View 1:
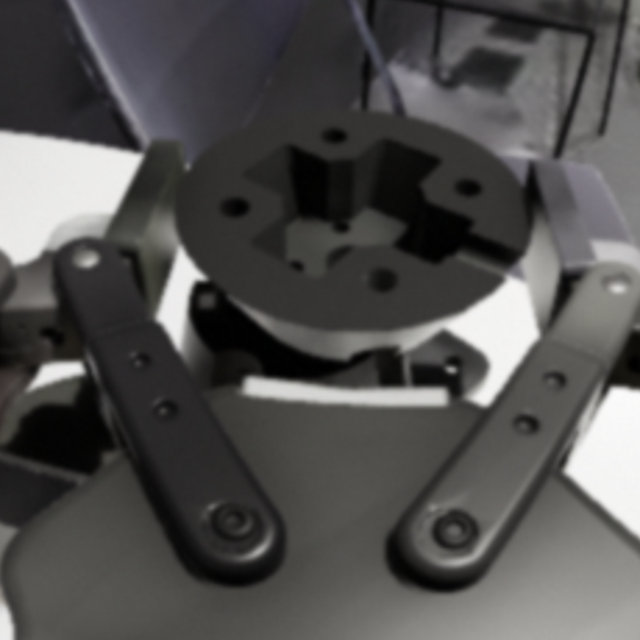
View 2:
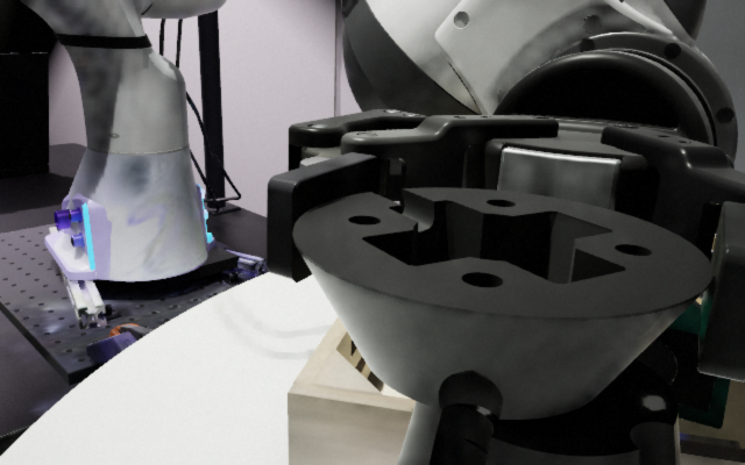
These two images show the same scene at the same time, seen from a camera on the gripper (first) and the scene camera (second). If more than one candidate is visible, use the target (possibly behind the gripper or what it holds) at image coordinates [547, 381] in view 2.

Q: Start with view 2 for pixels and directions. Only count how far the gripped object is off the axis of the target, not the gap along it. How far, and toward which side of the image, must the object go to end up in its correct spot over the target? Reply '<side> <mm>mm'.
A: right 13mm
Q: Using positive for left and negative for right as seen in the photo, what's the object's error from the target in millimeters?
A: +13 mm
